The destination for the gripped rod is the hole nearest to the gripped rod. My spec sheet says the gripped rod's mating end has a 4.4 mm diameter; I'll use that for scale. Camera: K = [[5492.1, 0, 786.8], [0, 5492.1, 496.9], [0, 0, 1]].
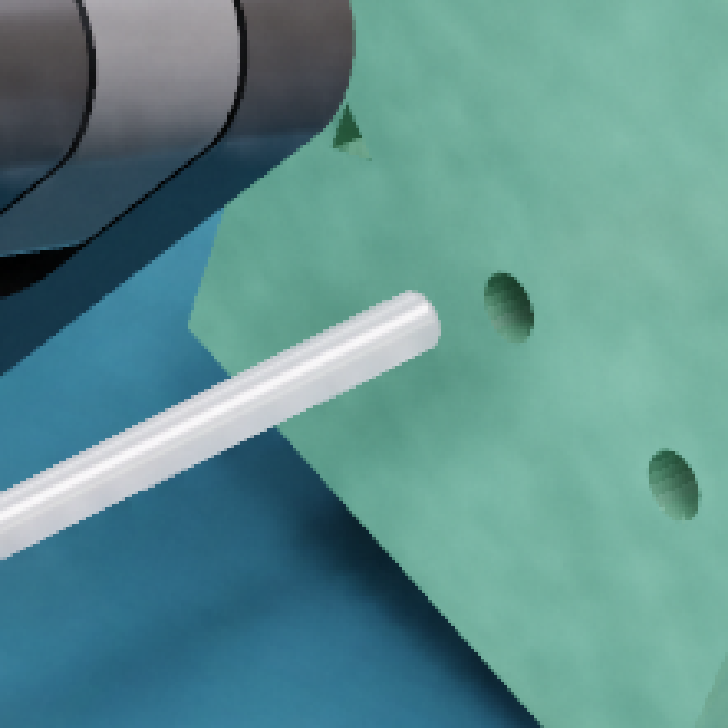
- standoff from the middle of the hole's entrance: 6.8 mm
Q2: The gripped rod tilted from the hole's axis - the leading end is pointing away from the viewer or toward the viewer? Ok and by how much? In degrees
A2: 6 degrees toward
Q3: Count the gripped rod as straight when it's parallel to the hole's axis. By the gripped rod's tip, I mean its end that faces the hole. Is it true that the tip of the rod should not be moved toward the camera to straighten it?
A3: Yes
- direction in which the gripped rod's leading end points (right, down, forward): [0.74, -0.40, 0.54]
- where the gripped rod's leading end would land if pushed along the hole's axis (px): (498, 289)
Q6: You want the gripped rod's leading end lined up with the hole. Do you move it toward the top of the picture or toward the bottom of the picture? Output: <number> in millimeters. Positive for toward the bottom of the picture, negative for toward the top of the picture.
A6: 1.5
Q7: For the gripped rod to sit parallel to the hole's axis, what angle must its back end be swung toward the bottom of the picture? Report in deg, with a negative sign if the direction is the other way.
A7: -5
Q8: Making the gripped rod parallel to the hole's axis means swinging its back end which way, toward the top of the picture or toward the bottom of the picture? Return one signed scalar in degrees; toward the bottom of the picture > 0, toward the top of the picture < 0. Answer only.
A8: -5
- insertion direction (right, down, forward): [0.72, -0.30, 0.62]
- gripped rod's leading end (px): (425, 316)
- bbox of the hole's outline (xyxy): [484, 272, 533, 343]
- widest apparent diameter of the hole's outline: 74 px
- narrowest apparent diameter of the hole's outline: 44 px
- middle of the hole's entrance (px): (508, 307)
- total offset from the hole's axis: 1.5 mm
